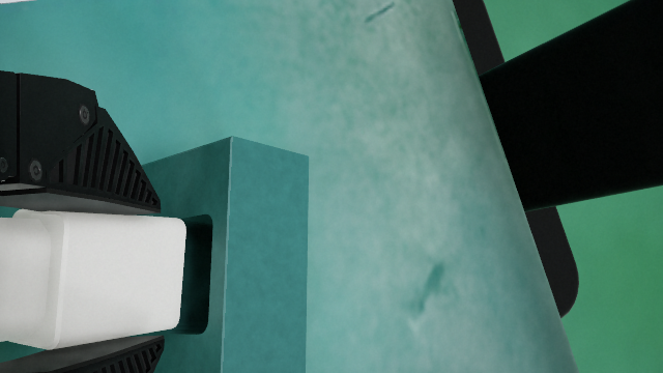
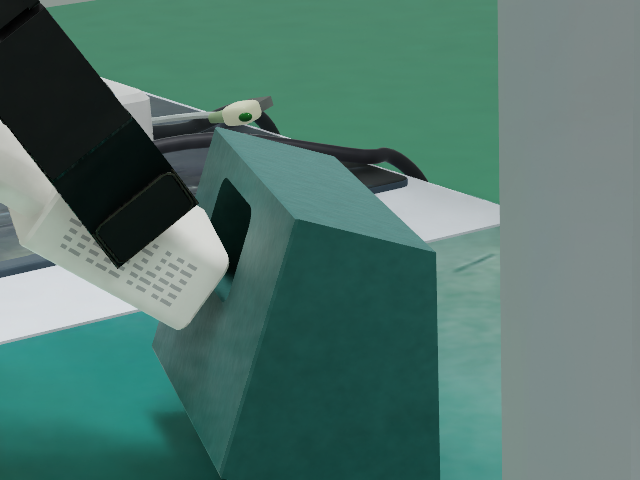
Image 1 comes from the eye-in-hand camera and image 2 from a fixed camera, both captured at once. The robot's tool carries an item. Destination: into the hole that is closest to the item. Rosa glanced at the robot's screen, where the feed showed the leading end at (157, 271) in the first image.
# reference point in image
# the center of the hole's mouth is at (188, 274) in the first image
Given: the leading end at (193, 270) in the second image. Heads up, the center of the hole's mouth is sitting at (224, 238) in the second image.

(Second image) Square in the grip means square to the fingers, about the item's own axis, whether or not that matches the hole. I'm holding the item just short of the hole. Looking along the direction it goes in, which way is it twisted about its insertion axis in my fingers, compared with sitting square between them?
Clockwise
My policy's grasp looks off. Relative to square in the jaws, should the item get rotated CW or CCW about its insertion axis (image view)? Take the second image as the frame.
CCW
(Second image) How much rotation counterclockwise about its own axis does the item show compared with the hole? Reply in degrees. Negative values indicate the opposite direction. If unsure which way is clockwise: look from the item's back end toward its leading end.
-8
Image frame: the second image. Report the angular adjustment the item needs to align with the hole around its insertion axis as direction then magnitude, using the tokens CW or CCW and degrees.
CCW 8
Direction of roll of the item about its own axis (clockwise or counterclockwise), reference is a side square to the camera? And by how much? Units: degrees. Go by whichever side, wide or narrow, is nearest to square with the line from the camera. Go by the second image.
clockwise, 16 deg
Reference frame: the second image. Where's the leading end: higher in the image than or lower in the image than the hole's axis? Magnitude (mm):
lower, 10.3 mm
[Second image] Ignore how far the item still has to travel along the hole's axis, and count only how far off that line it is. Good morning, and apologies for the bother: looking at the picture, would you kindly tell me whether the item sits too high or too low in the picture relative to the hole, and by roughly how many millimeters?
Too low, by 10.3 mm
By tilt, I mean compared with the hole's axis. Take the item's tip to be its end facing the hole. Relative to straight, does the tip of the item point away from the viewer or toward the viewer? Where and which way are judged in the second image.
away
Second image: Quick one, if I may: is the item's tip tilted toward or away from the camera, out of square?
Away
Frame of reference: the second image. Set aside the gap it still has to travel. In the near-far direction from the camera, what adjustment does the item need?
Move it nearer the camera.
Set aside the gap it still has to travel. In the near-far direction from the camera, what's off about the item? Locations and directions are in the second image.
It's too far from the camera.
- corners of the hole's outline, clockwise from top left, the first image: (170, 220), (213, 212), (207, 334), (163, 333)
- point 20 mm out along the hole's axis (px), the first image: (136, 270)
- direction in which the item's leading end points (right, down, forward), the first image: [0.45, 0.08, 0.89]
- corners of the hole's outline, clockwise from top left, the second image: (224, 174), (253, 210), (225, 306), (197, 265)
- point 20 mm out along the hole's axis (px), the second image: (154, 222)
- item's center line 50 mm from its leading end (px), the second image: (41, 185)
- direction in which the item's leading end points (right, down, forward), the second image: [0.78, 0.46, 0.44]
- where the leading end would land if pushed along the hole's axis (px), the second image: (212, 274)
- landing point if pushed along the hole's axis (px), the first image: (171, 272)
